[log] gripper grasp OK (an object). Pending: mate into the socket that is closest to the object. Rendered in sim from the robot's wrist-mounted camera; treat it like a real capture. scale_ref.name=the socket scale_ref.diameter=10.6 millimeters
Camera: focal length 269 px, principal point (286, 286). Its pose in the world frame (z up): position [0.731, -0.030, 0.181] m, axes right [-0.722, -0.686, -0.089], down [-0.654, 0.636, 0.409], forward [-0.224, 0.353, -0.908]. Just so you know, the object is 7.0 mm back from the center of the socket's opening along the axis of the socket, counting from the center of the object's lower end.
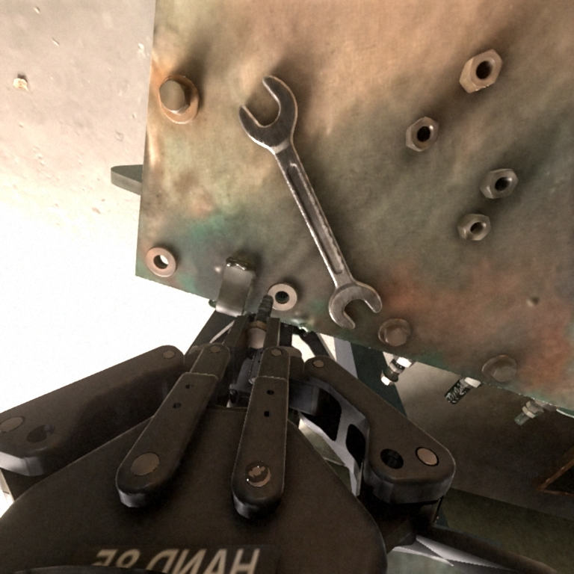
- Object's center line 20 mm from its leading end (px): (263, 314)
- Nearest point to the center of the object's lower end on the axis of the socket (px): (281, 301)
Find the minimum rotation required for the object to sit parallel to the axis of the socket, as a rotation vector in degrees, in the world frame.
[0, 1, 0]
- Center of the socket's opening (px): (282, 297)
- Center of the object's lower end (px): (267, 299)
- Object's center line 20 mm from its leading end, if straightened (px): (263, 313)
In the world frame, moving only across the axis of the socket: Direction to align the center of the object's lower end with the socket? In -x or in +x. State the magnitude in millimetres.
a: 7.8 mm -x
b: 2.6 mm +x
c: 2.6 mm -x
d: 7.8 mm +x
a
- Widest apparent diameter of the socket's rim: 15 px
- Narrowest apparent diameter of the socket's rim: 13 px
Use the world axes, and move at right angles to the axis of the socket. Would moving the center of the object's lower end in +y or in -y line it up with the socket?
-y
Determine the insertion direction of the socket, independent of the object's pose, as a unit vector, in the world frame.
[0.00, 0.00, -1.00]
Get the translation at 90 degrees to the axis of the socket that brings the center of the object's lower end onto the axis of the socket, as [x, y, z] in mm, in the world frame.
[-7.8, -5.8, 0.0]
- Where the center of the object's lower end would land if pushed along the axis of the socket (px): (269, 295)
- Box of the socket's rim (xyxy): [274, 290, 289, 304]
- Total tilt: 1°
